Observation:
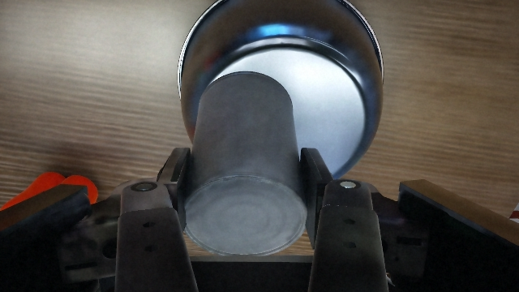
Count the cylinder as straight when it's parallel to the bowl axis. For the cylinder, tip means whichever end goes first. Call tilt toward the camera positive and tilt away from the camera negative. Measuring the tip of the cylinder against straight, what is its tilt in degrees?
+7.7°
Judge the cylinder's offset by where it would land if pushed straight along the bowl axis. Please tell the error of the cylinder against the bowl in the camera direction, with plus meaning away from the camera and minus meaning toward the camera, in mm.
-11.7 mm
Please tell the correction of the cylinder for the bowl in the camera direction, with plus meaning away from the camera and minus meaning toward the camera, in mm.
+11.7 mm
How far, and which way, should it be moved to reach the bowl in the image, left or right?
17.2 mm right
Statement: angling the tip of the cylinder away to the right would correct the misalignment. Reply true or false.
true
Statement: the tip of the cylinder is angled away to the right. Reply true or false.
false
